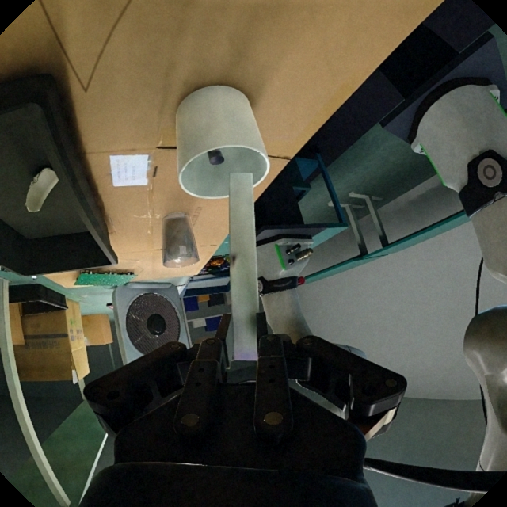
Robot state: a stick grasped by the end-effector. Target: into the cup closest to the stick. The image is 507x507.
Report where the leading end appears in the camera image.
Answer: (240, 173)
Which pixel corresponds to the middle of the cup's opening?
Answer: (224, 176)
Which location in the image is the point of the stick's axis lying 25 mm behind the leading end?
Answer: (240, 198)
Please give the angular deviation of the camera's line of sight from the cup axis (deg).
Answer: 56
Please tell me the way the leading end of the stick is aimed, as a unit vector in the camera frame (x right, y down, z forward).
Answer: [-0.04, -0.97, 0.24]
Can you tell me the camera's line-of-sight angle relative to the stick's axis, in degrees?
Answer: 56
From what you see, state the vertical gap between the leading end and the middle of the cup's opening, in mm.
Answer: 5.1
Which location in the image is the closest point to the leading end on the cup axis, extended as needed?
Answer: (225, 180)
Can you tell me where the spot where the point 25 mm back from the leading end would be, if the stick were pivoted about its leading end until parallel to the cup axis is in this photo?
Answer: (246, 198)
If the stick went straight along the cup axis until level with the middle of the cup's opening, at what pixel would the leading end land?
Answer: (239, 168)
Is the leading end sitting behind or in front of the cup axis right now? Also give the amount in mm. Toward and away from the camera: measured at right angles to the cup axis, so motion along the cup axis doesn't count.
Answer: 6.5 mm in front
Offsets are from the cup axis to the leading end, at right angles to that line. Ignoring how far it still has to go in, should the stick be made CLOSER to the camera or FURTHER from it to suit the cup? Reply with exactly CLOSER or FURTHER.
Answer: FURTHER
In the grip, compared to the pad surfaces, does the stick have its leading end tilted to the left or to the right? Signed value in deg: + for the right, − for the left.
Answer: 1
